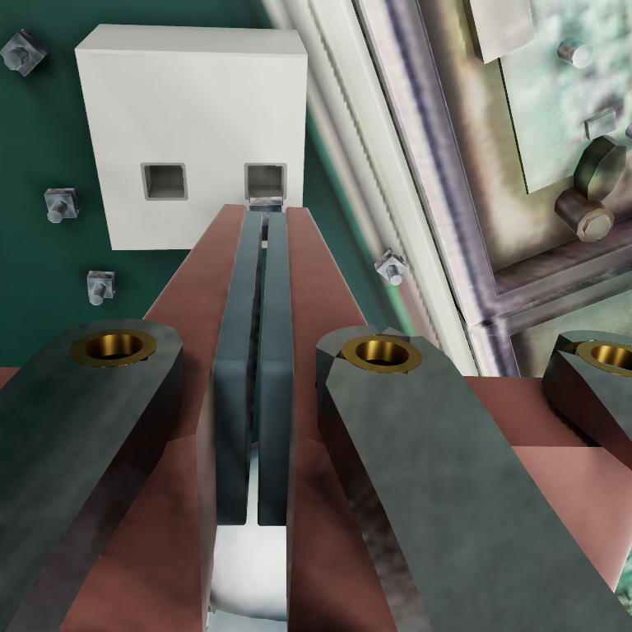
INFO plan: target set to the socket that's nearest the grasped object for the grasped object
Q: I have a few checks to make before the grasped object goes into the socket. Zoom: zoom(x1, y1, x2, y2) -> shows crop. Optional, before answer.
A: zoom(220, 150, 320, 250)
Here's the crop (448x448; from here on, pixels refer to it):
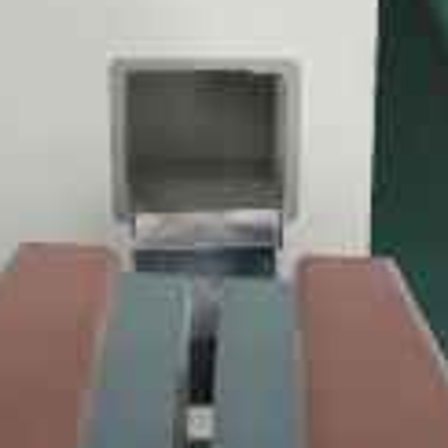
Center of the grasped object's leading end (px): (214, 260)
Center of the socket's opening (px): (205, 143)
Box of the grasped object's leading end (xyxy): [135, 202, 291, 316]
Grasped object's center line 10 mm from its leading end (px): (203, 366)
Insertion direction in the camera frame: [-0.11, -0.59, 0.80]
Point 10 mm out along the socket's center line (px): (215, 237)
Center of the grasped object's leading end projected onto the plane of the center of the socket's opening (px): (207, 188)
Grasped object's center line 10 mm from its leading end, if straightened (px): (225, 367)
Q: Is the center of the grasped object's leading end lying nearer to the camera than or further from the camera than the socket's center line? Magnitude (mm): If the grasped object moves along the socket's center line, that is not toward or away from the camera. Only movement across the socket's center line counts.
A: 2.2 mm further
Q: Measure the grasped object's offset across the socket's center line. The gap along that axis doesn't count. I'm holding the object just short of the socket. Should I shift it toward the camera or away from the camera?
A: I should shift it toward the camera.
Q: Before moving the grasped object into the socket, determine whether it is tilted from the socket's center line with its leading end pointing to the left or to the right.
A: Right
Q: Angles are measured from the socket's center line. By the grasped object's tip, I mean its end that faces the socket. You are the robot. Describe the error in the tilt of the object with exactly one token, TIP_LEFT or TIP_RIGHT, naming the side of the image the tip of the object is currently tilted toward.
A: TIP_RIGHT
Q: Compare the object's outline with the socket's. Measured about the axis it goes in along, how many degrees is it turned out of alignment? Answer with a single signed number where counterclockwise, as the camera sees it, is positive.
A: +4 degrees
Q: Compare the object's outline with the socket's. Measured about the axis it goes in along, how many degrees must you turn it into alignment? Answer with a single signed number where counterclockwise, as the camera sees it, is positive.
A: -4 degrees
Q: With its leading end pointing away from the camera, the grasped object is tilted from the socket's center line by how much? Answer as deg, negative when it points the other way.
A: 1
